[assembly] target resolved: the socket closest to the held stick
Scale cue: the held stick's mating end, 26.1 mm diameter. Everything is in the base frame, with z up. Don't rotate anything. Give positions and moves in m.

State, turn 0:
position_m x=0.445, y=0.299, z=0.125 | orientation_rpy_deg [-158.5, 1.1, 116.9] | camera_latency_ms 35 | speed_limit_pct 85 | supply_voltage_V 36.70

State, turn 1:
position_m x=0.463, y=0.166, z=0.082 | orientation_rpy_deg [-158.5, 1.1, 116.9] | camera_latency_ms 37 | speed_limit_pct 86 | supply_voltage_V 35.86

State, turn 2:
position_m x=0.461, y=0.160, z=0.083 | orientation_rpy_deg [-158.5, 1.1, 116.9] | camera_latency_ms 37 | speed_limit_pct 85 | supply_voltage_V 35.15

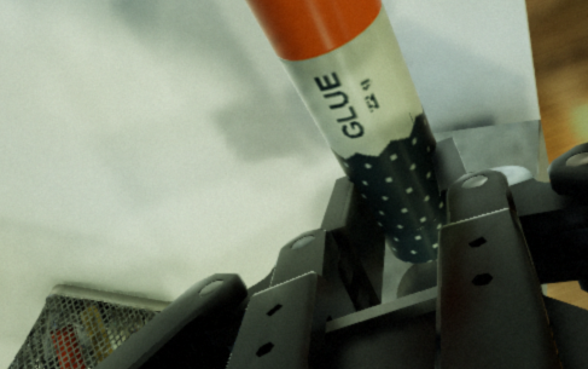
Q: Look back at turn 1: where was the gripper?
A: x=0.463, y=0.166, z=0.082
